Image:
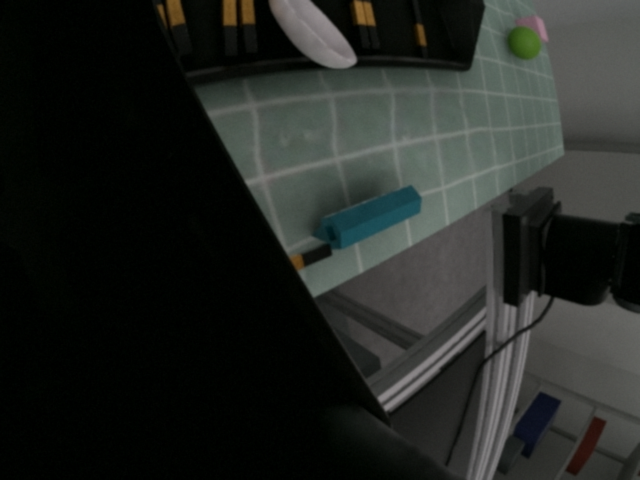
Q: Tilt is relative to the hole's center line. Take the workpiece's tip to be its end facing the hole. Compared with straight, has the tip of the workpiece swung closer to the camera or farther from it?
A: farther
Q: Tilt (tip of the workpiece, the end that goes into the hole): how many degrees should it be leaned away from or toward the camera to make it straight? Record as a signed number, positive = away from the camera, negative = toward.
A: -11°
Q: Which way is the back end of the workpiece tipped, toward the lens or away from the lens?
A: Toward the lens
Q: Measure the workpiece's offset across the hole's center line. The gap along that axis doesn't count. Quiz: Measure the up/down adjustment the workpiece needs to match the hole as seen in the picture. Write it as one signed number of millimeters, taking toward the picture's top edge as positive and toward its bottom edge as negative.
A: +6 mm
